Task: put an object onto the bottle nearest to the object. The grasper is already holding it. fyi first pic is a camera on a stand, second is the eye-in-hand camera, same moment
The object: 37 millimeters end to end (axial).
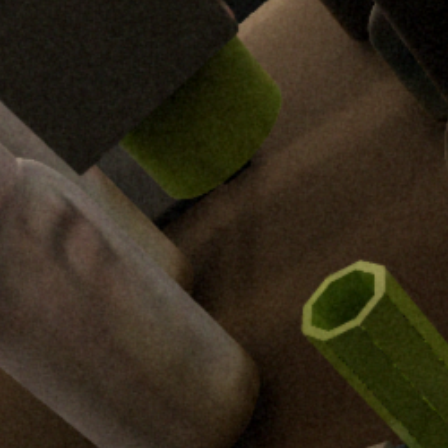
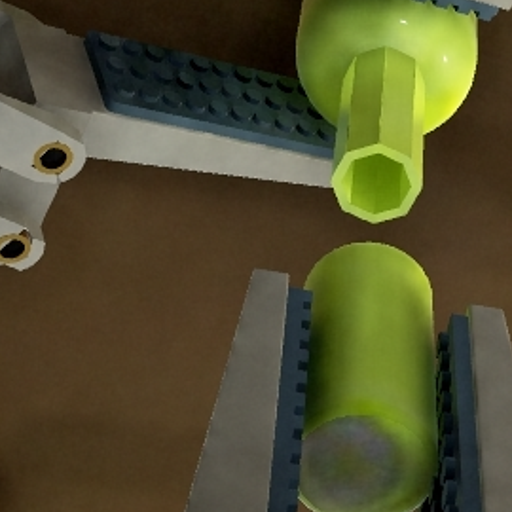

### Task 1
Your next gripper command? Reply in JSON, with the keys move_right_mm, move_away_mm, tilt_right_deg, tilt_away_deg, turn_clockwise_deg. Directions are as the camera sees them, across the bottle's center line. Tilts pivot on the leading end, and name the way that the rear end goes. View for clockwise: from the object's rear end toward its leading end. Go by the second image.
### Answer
{"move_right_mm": 0.2, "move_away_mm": -1.8, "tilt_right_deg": -1, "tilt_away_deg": 0, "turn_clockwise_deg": 0}
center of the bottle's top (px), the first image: (341, 300)
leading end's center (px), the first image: (225, 145)
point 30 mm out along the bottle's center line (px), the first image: (194, 135)
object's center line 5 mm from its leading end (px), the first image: (197, 114)
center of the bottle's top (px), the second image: (376, 183)
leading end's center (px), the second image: (367, 295)
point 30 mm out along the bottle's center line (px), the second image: (368, 297)
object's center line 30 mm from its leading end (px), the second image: (363, 434)
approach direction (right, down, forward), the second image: [0.03, -0.55, 0.84]
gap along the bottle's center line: 26.5 mm
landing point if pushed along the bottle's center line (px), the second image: (374, 194)
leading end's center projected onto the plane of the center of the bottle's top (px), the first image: (353, 291)

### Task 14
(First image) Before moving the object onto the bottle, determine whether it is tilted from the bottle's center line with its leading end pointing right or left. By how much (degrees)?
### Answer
right, 0.4°
